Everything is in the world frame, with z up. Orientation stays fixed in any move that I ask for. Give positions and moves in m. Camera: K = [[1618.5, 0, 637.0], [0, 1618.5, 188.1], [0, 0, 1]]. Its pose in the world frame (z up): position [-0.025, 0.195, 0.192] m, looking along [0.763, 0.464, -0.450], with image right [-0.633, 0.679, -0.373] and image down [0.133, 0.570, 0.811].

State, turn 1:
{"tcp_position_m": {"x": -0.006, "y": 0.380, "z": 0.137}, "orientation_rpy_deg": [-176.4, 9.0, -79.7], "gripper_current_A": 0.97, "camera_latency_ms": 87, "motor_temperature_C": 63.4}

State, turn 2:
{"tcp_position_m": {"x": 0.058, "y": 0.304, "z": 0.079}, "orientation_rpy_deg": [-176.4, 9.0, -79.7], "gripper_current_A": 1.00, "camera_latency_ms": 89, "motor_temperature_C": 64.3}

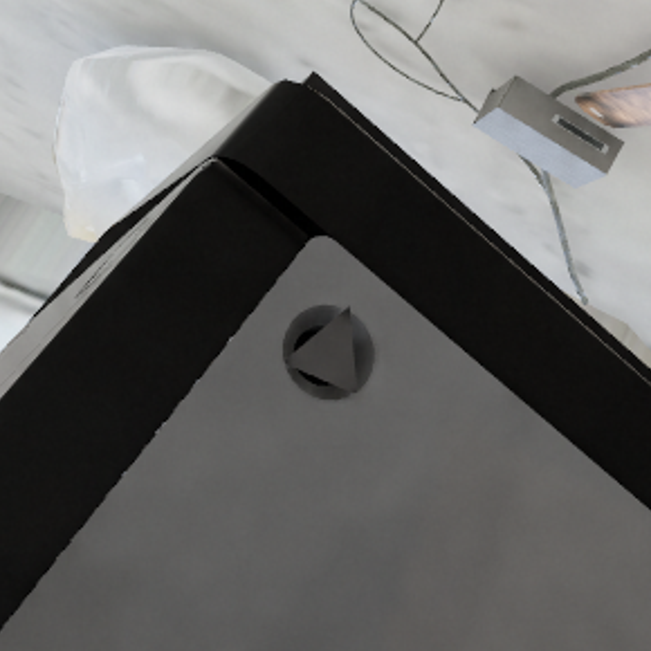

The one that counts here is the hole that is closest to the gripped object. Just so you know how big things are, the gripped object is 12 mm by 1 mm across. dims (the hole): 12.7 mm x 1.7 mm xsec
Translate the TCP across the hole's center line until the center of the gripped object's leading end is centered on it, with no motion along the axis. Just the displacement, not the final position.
{"x": 0.001, "y": 0.002, "z": 0.005}
